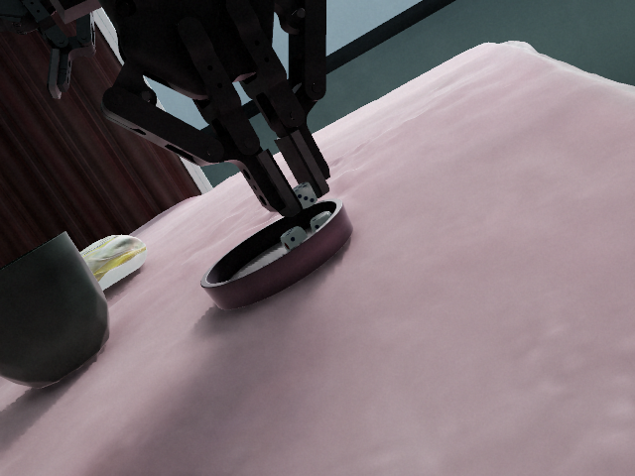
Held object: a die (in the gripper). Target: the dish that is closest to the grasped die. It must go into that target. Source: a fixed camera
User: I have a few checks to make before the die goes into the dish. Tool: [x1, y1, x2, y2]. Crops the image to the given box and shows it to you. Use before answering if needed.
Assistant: [100, 80, 450, 430]
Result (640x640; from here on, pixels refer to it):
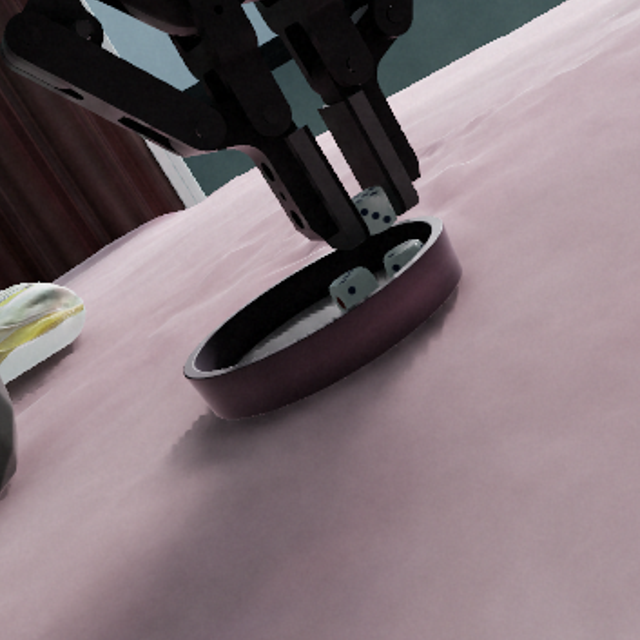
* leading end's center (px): (380, 226)
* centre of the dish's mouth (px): (311, 292)
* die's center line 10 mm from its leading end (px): (365, 197)
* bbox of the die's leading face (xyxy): [362, 212, 400, 239]
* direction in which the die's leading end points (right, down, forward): [0.43, 0.82, 0.38]
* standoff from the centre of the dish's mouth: 3.6 mm
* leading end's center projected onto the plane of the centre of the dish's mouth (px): (386, 236)

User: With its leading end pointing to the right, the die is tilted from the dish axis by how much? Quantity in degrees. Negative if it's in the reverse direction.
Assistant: -2.1

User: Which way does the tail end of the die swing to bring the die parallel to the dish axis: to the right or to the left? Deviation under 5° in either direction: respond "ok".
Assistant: ok

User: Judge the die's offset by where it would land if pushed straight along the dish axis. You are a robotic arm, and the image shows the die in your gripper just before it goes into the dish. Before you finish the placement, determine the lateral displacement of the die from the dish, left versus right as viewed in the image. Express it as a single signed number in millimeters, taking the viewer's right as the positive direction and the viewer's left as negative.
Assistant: +26.8 mm

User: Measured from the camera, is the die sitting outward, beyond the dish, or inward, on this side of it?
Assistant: Outward

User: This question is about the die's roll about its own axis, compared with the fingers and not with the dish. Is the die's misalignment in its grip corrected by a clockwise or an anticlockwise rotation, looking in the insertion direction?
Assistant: Anticlockwise

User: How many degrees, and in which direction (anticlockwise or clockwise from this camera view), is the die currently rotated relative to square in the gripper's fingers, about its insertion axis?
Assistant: 19.9°, clockwise
